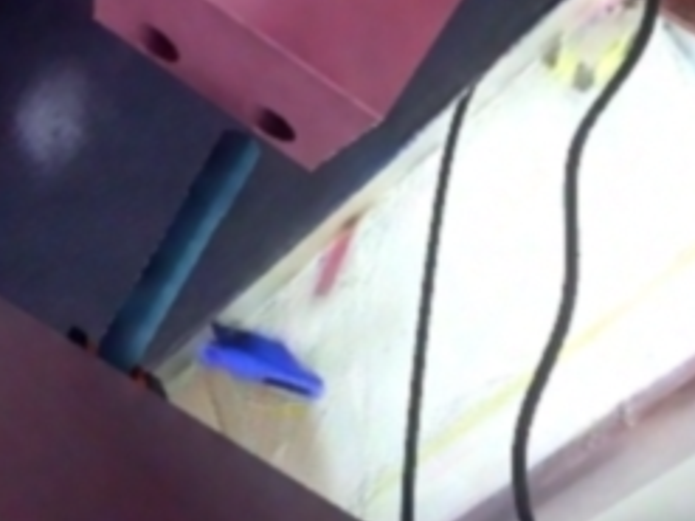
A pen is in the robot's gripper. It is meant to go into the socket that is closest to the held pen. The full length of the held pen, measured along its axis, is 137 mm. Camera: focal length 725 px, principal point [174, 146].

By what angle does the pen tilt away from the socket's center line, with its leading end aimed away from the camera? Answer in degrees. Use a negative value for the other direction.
5

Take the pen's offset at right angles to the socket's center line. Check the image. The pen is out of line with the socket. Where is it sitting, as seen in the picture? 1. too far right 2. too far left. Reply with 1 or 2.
2

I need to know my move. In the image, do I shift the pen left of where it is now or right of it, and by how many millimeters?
Right of it, 3 mm

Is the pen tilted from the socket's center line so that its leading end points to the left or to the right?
Left

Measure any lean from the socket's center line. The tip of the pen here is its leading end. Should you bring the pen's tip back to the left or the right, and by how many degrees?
The right, 4°

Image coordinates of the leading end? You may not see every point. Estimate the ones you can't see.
[243, 139]

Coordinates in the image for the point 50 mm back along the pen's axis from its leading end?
[142, 311]

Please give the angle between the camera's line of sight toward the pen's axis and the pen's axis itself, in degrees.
66°

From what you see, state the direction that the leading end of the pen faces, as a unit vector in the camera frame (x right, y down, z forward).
[0.50, -0.79, 0.35]

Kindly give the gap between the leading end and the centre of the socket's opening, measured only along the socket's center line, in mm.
5 mm

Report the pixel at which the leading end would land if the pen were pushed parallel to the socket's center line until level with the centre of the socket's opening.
[254, 123]

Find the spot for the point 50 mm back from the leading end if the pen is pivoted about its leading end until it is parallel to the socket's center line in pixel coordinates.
[127, 303]

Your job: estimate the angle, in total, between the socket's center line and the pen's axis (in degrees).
7°

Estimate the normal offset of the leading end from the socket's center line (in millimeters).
7 mm
